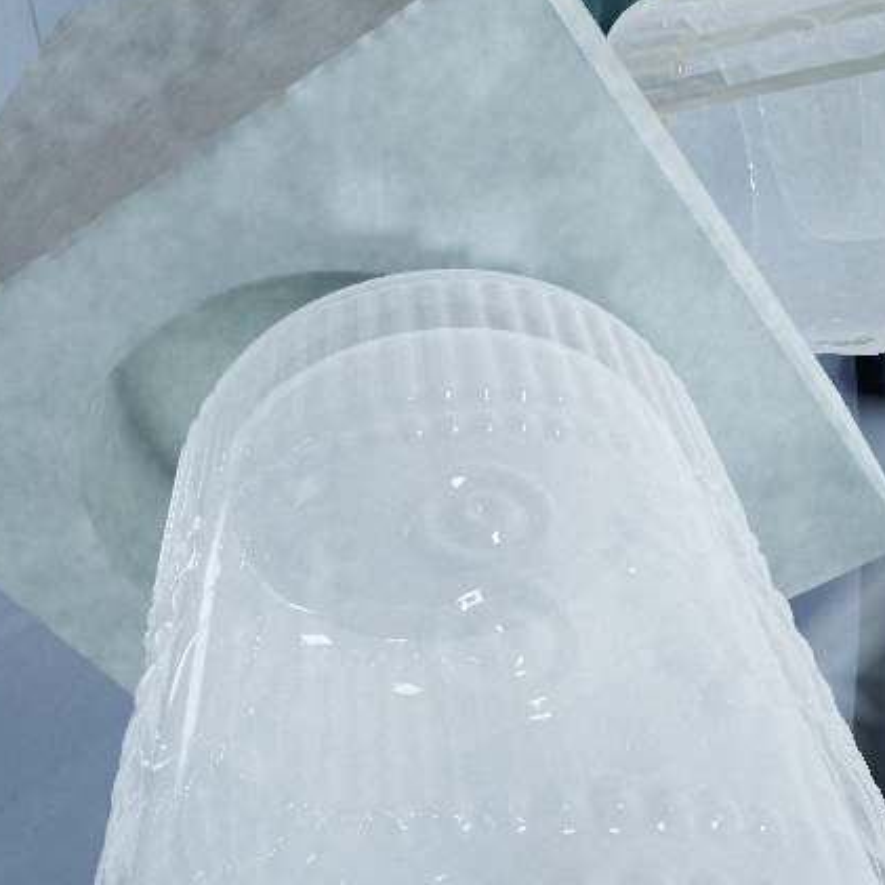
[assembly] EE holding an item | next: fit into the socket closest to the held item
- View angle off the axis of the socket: 43 degrees
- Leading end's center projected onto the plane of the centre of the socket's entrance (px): (438, 455)
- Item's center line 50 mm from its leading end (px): (479, 802)
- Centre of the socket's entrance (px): (339, 487)
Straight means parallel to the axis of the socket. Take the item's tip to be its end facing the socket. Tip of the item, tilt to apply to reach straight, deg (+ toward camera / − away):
-2°
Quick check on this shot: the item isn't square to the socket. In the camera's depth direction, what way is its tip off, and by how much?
Toward the camera, 2°
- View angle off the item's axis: 44 degrees
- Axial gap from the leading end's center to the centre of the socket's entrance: 1.7 mm
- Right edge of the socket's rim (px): (594, 482)
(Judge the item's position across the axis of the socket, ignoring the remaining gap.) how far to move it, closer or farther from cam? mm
farther, 5.5 mm
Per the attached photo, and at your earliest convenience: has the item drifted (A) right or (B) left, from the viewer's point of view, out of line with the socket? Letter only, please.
A
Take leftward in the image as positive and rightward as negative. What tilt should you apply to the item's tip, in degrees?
-2°
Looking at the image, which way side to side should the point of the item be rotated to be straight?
Right
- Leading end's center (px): (439, 464)
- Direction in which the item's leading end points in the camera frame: [-0.06, -0.52, 0.85]
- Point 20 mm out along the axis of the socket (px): (335, 595)
